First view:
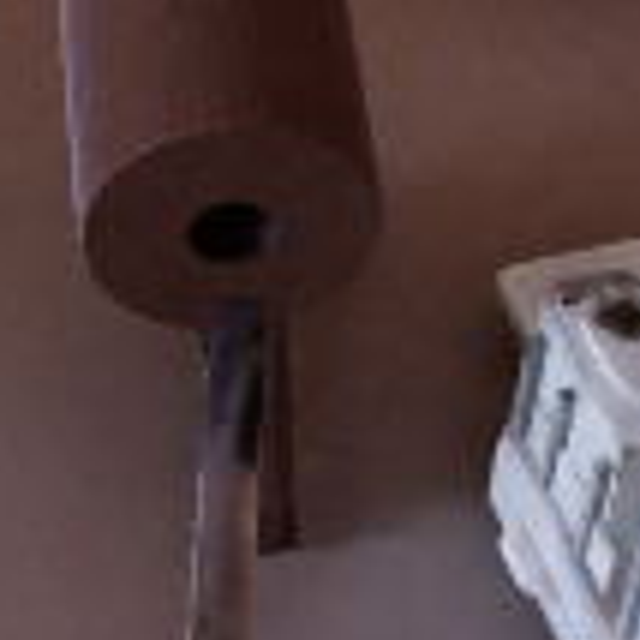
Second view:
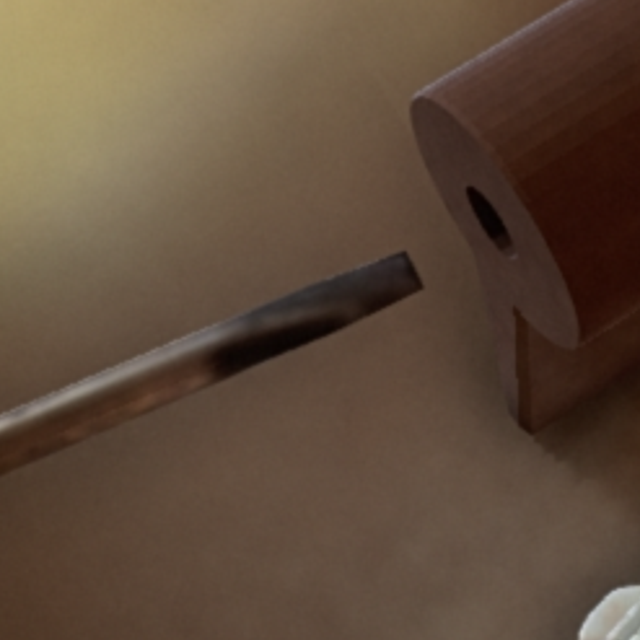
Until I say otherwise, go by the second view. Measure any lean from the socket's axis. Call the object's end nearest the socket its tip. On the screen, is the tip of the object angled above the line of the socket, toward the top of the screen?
No
